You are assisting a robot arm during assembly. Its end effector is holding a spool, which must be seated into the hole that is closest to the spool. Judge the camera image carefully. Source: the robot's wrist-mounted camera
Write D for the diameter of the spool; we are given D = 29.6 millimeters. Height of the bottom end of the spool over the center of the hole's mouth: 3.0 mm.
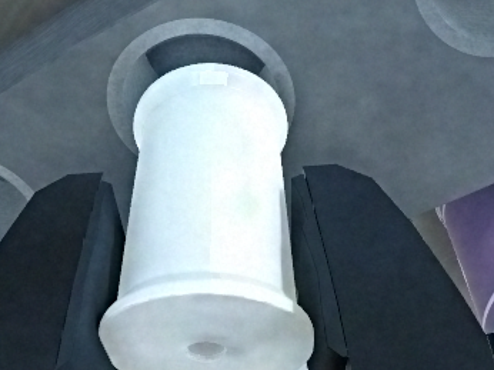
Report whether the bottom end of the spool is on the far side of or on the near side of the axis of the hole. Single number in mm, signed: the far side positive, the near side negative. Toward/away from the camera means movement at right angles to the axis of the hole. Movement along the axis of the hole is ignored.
+2.8

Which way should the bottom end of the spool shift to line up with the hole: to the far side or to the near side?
near side

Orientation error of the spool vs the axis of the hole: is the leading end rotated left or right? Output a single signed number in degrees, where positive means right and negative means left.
-2

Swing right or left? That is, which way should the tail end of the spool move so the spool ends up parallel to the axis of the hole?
left

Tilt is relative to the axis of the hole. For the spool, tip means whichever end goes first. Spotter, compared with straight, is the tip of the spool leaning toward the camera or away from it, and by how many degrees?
Toward the camera, 5°

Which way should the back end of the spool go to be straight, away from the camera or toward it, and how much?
Toward the camera, 5 degrees.
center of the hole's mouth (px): (200, 105)
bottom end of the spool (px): (210, 127)
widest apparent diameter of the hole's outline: 157 px
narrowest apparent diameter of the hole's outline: 133 px
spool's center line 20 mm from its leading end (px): (208, 202)
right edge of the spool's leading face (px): (286, 132)
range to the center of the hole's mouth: 10.9 cm
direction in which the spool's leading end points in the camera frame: [-0.02, -0.65, 0.76]
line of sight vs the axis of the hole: 32°
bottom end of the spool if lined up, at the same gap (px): (199, 113)
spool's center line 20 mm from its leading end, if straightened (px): (205, 195)
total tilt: 5°
